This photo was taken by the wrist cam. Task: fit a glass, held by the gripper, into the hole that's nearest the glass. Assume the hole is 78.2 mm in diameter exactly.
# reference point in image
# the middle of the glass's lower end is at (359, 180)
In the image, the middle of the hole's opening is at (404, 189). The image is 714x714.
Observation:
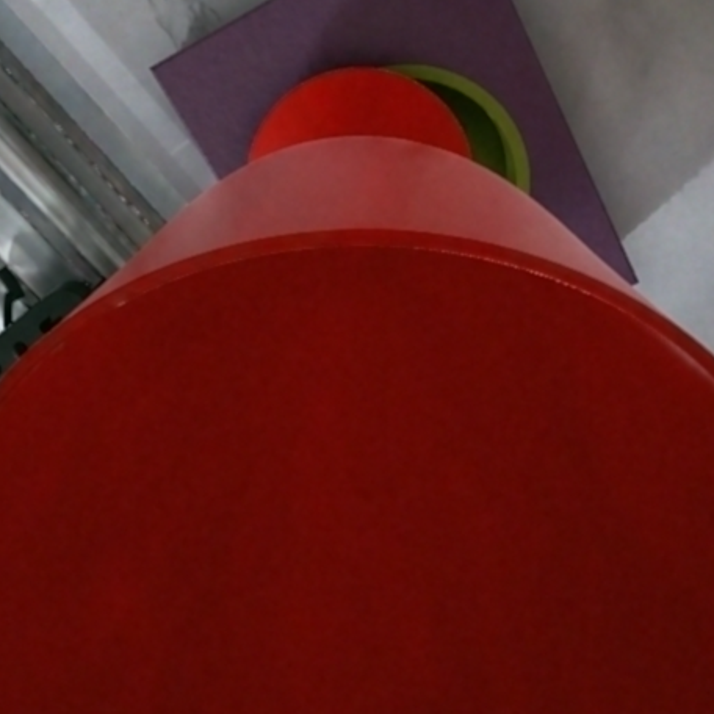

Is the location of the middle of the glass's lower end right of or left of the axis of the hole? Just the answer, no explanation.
left
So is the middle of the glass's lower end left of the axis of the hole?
yes
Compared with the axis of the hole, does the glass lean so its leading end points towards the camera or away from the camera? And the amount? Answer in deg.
away, 1°
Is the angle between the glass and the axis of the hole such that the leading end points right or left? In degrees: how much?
left, 1°
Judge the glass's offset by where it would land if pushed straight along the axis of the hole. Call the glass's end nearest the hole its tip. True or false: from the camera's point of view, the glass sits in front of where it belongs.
True
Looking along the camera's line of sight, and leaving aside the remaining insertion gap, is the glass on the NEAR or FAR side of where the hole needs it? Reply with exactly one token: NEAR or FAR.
NEAR
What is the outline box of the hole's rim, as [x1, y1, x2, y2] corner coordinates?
[293, 78, 515, 290]
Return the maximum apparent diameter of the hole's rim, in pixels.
223 px
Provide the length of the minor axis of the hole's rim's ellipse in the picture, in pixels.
211 px
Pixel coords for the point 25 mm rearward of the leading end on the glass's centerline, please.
(359, 202)
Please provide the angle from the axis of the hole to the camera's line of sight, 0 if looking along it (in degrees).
17°
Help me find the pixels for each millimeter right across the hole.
2.9
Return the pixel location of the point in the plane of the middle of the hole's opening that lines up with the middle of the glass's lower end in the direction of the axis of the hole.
(359, 174)
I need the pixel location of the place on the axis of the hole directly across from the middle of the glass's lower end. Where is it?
(405, 196)
